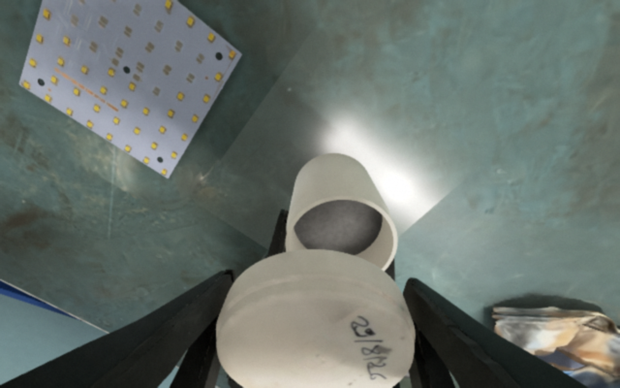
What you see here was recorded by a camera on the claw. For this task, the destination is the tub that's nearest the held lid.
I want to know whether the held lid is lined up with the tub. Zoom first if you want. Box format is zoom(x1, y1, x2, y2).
zoom(180, 108, 460, 388)
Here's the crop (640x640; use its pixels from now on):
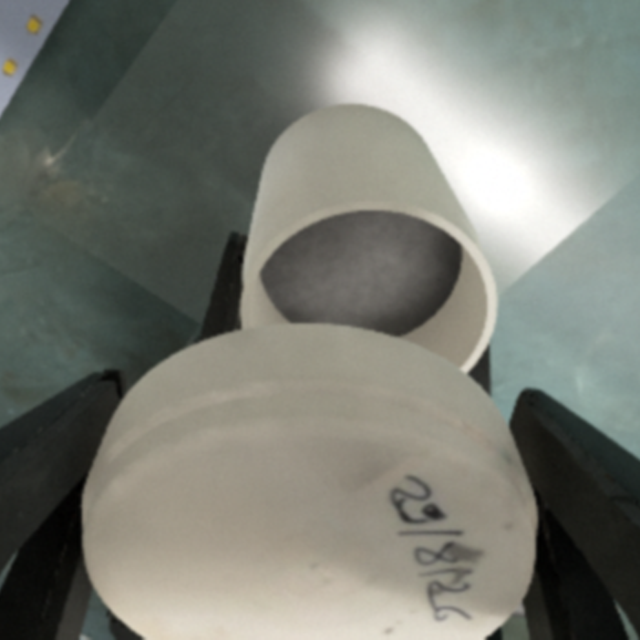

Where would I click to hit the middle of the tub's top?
[368, 316]

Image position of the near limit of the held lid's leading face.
[287, 319]

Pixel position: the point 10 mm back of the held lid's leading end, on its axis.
[307, 537]

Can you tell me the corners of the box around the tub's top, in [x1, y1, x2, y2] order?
[241, 202, 497, 412]

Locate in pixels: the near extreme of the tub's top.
[362, 200]

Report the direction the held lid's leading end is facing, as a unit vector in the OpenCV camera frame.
[0.03, -0.49, 0.87]

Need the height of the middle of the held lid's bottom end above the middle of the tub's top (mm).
36.3 mm

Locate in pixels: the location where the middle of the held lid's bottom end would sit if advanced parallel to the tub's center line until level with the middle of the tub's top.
[307, 330]

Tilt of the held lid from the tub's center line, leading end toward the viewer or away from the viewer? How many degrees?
toward, 5°

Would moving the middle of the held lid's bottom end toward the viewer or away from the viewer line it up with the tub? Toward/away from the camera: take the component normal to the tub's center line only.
toward

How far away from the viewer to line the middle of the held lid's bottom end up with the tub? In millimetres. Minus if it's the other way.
-2.5

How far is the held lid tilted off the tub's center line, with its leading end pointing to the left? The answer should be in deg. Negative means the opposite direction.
-1

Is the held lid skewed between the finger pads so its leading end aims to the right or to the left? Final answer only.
left
